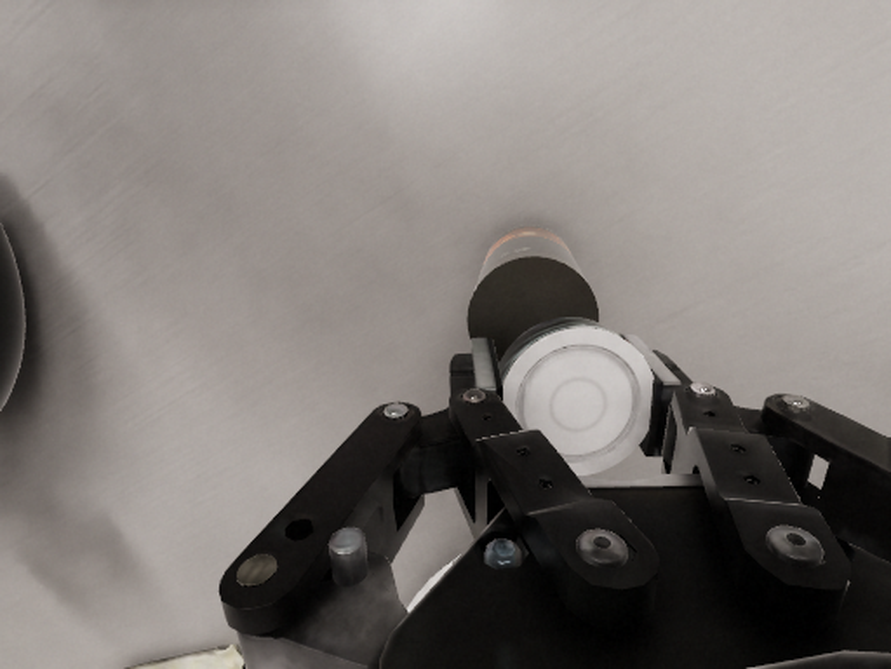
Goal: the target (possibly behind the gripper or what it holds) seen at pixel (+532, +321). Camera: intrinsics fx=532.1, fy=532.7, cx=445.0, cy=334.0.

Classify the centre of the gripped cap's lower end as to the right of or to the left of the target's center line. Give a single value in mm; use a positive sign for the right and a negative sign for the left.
7
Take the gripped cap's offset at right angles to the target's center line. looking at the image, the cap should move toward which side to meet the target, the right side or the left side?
the left side
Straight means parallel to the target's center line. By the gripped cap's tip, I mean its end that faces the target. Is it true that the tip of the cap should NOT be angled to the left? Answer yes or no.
yes
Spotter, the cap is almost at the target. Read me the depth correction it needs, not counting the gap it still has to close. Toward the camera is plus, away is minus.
+15 mm
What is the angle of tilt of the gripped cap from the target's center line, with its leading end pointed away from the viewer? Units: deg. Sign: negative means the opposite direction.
2
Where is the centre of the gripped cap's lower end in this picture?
[566, 388]
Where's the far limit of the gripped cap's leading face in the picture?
[575, 453]
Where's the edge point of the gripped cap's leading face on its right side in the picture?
[638, 375]
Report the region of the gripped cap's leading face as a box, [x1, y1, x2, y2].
[494, 317, 638, 454]
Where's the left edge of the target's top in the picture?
[467, 330]
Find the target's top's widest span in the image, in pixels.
133 px
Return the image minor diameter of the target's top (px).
124 px
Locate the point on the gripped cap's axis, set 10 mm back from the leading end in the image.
[575, 401]
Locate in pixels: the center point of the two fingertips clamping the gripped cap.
[548, 361]
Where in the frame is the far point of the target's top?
[541, 381]
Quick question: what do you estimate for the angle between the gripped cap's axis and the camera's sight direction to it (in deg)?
24°
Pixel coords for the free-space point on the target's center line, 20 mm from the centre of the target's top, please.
[533, 342]
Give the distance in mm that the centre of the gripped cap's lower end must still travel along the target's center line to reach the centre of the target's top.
20 mm
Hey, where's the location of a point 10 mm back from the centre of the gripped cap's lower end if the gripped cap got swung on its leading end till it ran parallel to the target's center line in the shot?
[569, 403]
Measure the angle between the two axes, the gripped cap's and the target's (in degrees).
10°
